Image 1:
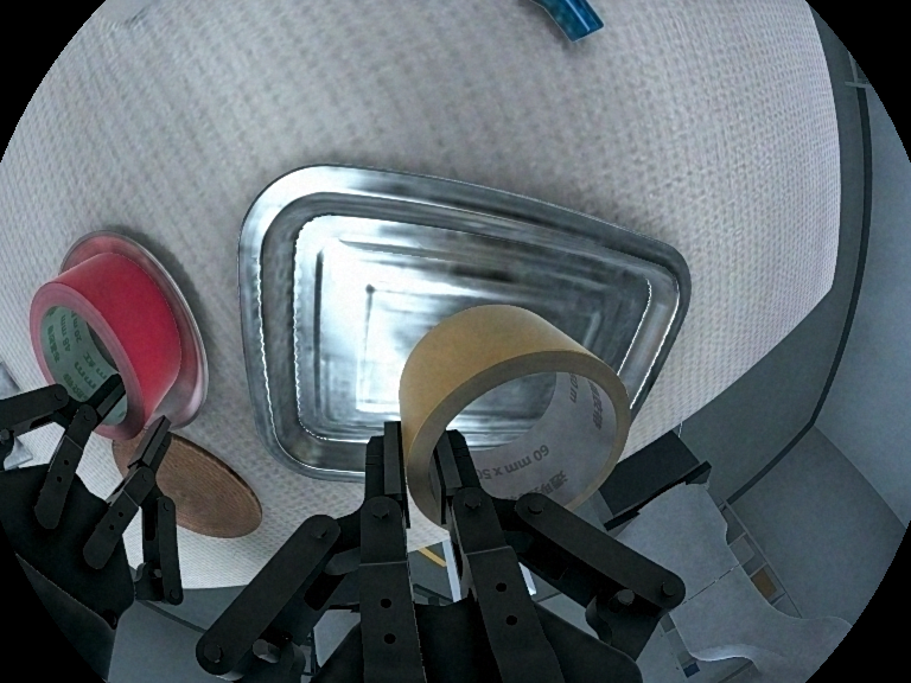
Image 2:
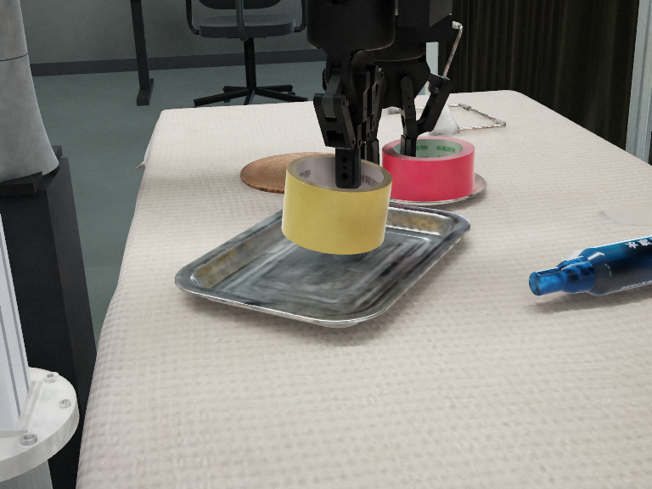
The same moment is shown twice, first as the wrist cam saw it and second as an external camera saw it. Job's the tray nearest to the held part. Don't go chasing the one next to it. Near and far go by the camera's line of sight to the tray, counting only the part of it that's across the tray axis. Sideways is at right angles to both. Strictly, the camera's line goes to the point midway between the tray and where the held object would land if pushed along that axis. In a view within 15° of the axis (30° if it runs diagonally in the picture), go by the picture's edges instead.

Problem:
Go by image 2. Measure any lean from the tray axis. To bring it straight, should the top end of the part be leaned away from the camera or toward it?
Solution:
Lean it 3 degrees away from the camera.

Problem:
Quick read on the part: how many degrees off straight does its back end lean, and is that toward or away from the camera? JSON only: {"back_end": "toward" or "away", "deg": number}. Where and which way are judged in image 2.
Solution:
{"back_end": "toward", "deg": 3}

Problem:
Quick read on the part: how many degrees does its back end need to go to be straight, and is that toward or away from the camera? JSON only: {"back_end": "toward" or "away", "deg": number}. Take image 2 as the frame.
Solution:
{"back_end": "away", "deg": 3}

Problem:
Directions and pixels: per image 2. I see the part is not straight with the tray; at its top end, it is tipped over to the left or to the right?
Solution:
It is tipped to the right.

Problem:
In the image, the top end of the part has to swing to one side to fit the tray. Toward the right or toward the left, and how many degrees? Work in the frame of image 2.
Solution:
Toward the left, 7°

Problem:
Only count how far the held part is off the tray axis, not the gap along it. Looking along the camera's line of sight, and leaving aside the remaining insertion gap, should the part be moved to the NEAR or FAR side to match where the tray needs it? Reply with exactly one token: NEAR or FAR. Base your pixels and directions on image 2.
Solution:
NEAR

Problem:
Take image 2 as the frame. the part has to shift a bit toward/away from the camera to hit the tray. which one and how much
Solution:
toward, 3.0 mm

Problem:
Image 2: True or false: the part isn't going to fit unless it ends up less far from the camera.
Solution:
True
